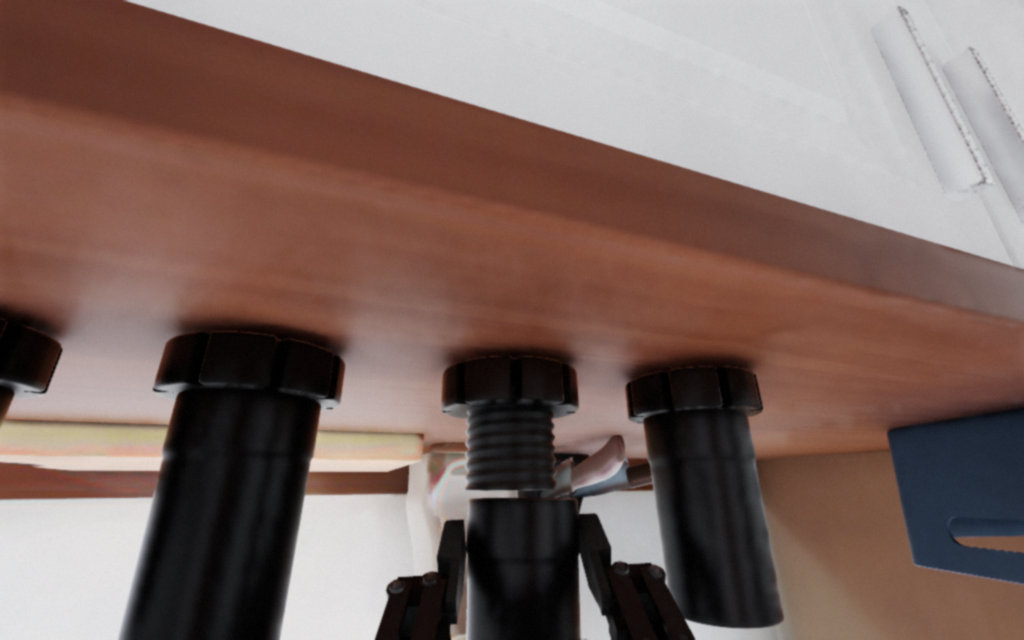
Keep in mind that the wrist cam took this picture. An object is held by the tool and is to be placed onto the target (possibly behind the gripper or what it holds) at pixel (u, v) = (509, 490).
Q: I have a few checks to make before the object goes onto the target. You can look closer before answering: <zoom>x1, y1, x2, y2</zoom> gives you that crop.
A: <zoom>420, 450, 610, 640</zoom>
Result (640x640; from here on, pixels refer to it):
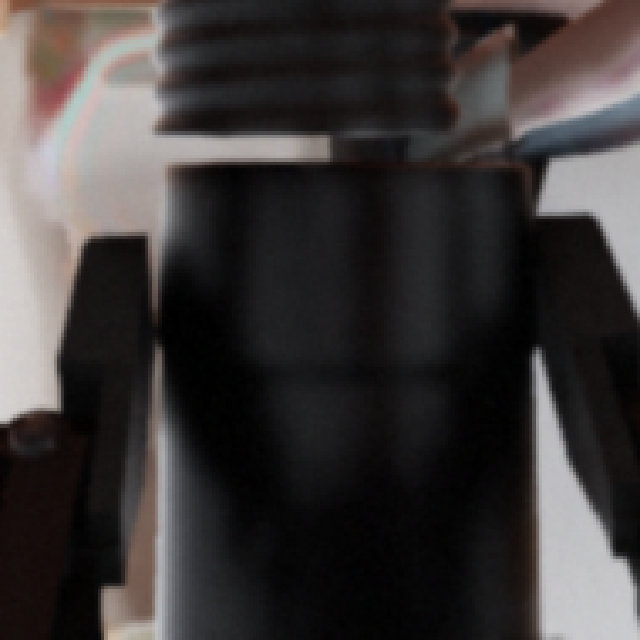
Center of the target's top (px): [302, 136]
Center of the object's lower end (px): [346, 163]
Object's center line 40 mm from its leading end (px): [348, 563]
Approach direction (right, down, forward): [-0.01, -0.93, 0.37]
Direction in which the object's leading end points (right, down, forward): [0.00, -0.93, 0.37]
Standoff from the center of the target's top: 3 mm
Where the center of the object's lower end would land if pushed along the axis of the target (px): [345, 135]

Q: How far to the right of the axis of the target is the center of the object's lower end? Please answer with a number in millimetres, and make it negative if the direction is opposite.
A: 5

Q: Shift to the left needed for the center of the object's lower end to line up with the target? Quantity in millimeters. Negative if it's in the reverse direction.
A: 5
